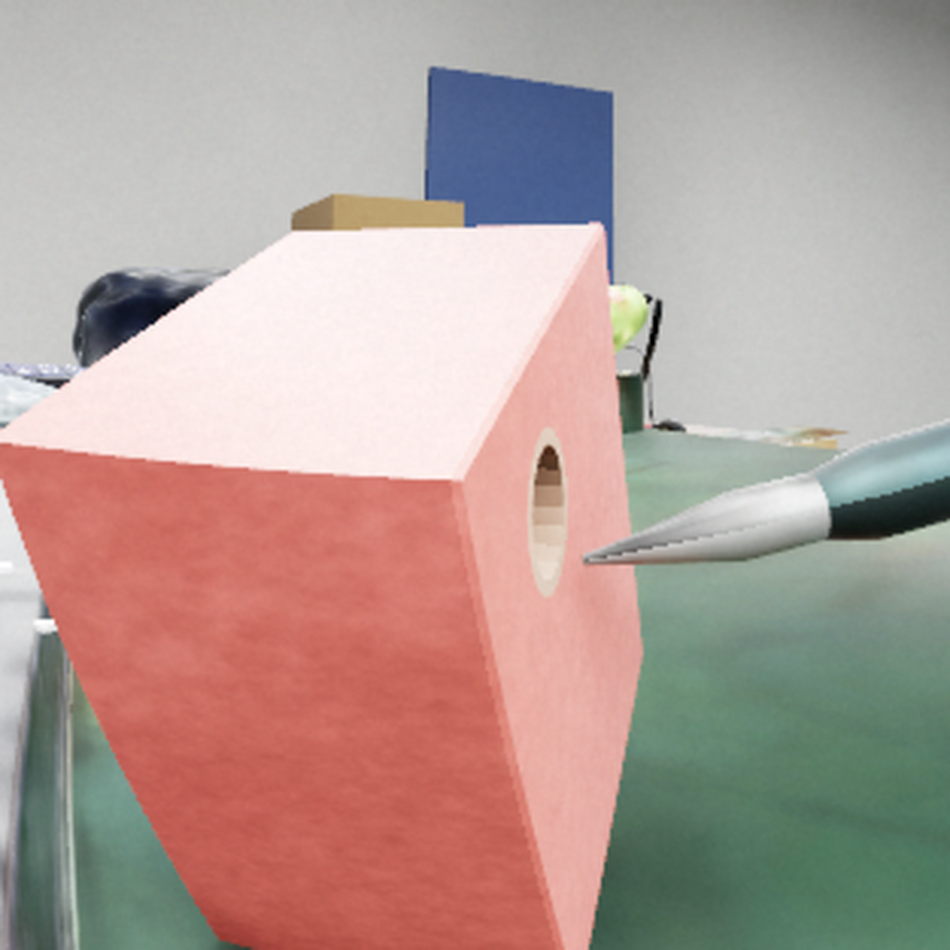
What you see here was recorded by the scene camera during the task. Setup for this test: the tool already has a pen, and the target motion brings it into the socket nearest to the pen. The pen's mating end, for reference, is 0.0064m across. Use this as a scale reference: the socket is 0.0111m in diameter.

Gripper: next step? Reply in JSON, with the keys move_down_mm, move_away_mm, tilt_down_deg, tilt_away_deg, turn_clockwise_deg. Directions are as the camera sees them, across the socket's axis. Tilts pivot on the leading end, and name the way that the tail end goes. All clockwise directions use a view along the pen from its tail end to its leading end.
{"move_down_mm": -4.1, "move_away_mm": -8.4, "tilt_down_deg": 13, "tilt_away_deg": -20, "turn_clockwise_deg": 0}
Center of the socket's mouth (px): (549, 512)
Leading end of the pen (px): (582, 560)
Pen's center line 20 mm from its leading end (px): (790, 513)
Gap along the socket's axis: 1.1 mm
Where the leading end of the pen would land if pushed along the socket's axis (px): (570, 560)
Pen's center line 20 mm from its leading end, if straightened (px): (810, 560)
